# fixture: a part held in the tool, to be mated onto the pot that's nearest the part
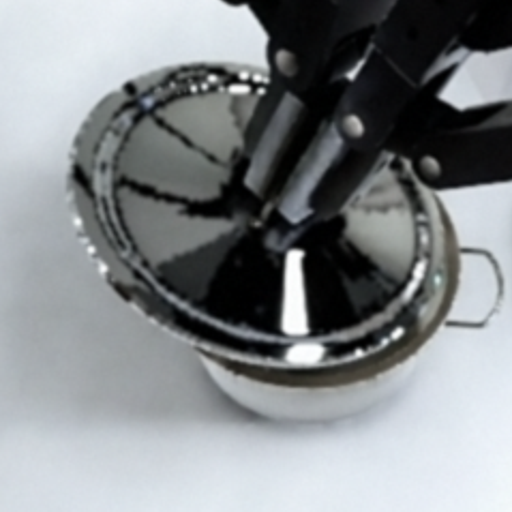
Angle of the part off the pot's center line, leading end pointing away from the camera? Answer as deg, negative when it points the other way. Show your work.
Leading end at (284, 208)
10 mm back along its center line: (292, 189)
If it were straight, that would be at (282, 189)
The difference has a component of 0.9 px away from the camera
At about 3.05 px/mm, that's 0.9 / 3.05 = 0.3 mm
Its tail end leans asin(0.3 / 10) = 2° that way, so its leading end points toward the camera
Answer: -2

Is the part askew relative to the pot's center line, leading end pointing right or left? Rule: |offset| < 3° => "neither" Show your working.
Leading end at (284, 208)
10 mm back along its center line: (292, 189)
If it were straight, that would be at (282, 189)
The difference has a component of 9.7 px right
At about 3.89 px/mm, that's 9.7 / 3.89 = 2.5 mm
Its tail end leans asin(2.5 / 10) = 14° that way, so its leading end points left
Answer: Left
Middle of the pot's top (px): (316, 248)
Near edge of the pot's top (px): (323, 389)
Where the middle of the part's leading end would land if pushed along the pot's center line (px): (287, 247)
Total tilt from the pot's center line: 15°
